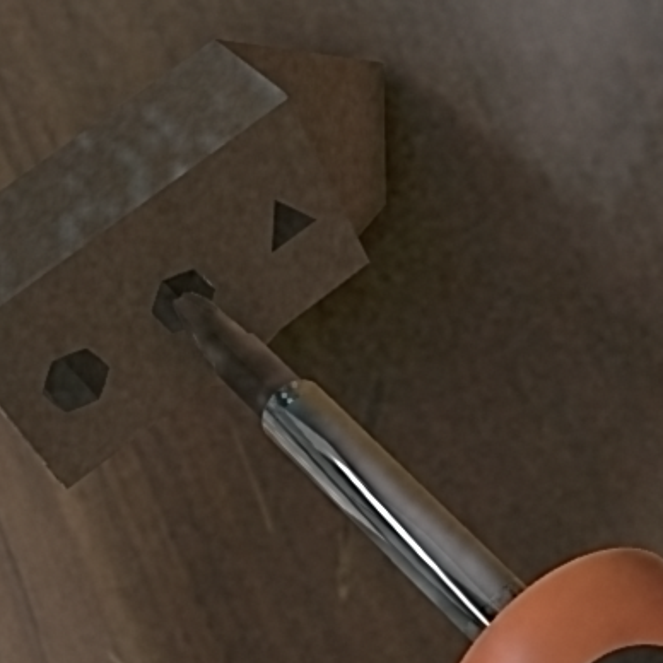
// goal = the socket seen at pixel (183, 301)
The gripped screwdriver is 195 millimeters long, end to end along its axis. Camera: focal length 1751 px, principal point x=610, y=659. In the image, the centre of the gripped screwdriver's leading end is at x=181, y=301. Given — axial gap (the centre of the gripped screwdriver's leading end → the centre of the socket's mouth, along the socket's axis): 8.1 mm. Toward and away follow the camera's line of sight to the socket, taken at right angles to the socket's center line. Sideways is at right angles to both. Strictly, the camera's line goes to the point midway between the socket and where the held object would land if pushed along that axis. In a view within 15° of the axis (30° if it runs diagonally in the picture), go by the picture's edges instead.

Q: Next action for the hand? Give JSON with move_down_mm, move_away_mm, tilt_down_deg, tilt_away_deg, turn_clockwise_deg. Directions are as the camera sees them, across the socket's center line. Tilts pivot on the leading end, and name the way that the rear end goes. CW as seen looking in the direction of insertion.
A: {"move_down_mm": -0.2, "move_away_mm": 6.7, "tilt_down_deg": 0, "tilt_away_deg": -6, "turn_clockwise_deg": 0}
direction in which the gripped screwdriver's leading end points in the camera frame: [-0.64, -0.61, 0.46]
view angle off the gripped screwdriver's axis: 45.2 degrees
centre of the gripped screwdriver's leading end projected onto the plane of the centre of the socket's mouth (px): x=151, y=272
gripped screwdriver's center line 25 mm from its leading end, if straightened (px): x=282, y=398
